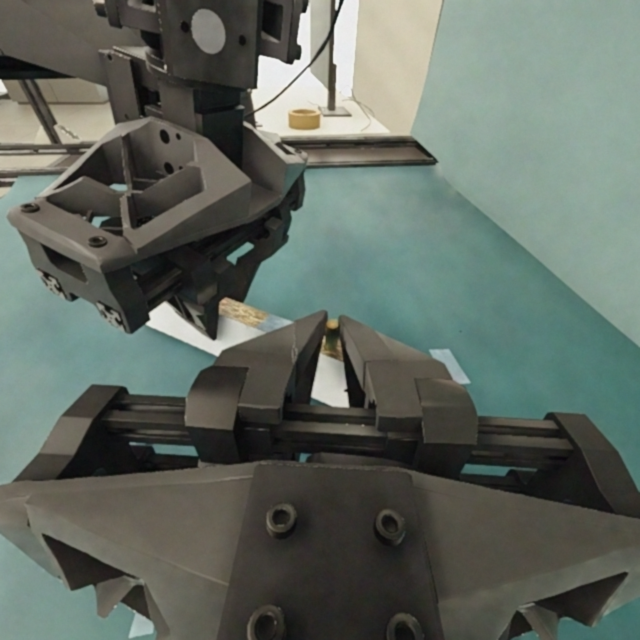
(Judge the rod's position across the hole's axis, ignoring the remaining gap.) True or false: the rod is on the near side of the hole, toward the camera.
True

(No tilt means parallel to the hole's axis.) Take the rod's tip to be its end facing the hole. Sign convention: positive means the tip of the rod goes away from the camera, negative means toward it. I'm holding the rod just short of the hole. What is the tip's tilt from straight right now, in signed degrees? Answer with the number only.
10.9
